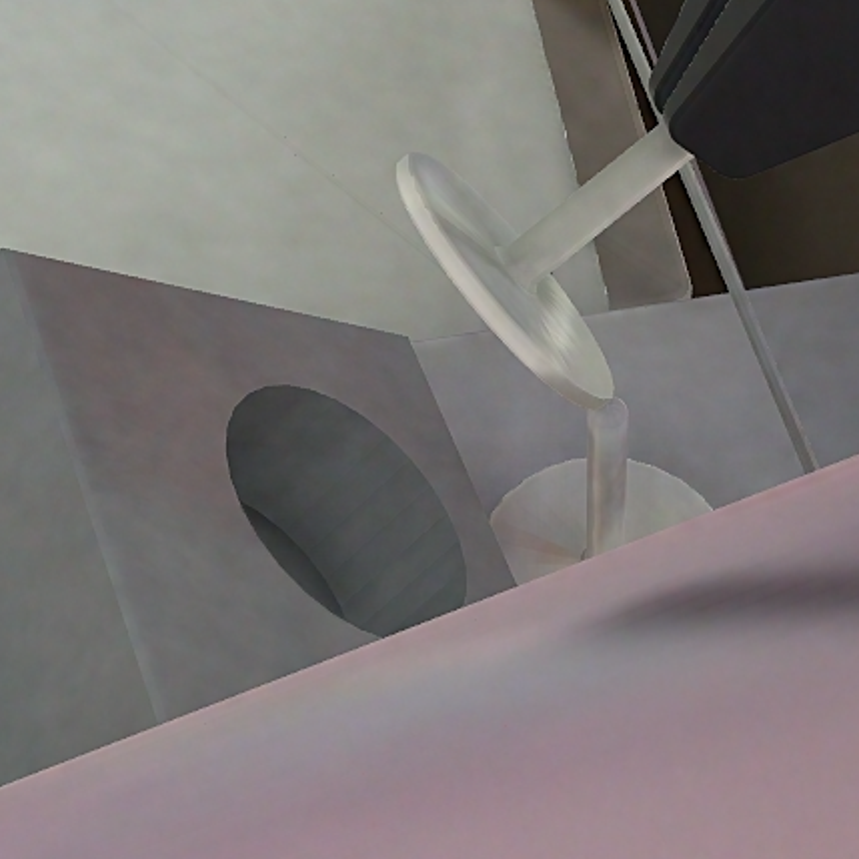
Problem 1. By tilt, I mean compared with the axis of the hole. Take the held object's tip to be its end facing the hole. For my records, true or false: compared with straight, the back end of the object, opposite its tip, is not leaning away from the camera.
False
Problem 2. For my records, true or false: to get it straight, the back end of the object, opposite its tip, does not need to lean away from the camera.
True
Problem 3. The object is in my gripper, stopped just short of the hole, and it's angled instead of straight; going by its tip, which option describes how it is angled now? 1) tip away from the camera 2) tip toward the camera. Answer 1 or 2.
2
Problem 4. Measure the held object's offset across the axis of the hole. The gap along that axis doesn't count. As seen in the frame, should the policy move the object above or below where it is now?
Below
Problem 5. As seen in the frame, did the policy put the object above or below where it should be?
Above
